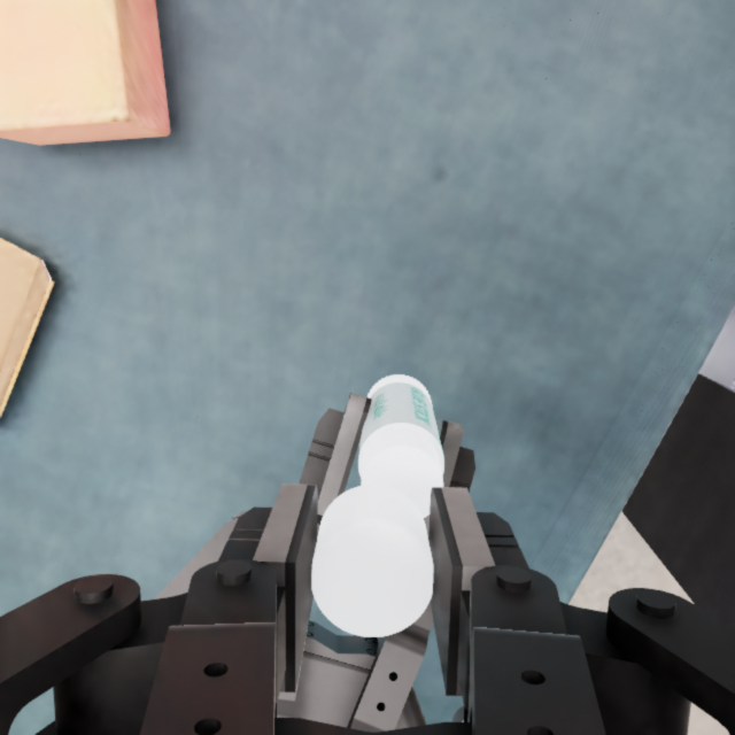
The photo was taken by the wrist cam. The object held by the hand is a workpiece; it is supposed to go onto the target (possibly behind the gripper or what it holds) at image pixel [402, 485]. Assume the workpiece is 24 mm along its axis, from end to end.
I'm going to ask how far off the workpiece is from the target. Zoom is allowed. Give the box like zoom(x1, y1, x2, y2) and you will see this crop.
zoom(210, 340, 490, 620)
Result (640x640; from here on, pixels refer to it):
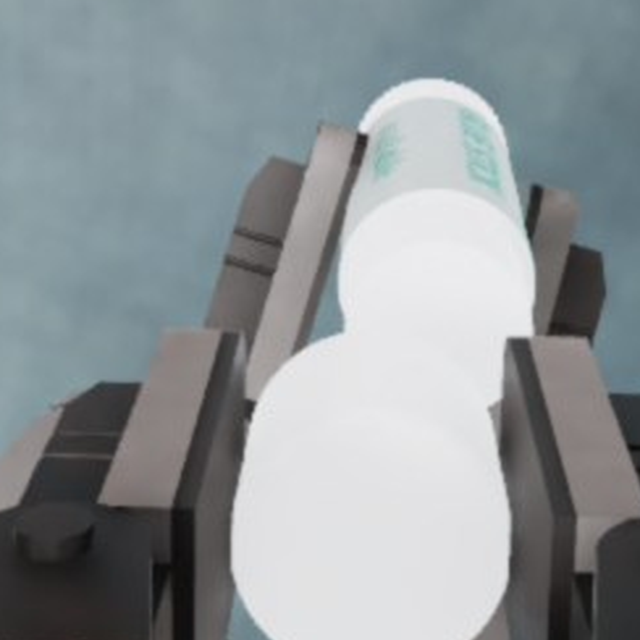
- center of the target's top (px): (438, 333)
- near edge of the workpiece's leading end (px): (370, 329)
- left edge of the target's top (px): (343, 332)
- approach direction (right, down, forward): [0.03, -0.19, 0.98]
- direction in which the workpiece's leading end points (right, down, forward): [0.01, -0.13, 0.99]
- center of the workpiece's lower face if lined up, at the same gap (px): (443, 414)
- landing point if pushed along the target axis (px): (375, 364)
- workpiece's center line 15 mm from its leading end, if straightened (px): (368, 519)
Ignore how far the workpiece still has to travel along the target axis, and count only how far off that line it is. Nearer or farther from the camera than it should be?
farther
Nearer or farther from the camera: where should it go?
nearer
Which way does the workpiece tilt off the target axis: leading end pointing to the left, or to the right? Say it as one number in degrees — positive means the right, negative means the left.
-1
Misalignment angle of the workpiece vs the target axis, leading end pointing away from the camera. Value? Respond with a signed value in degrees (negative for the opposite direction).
+4
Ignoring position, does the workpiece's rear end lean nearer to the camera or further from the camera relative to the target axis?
nearer
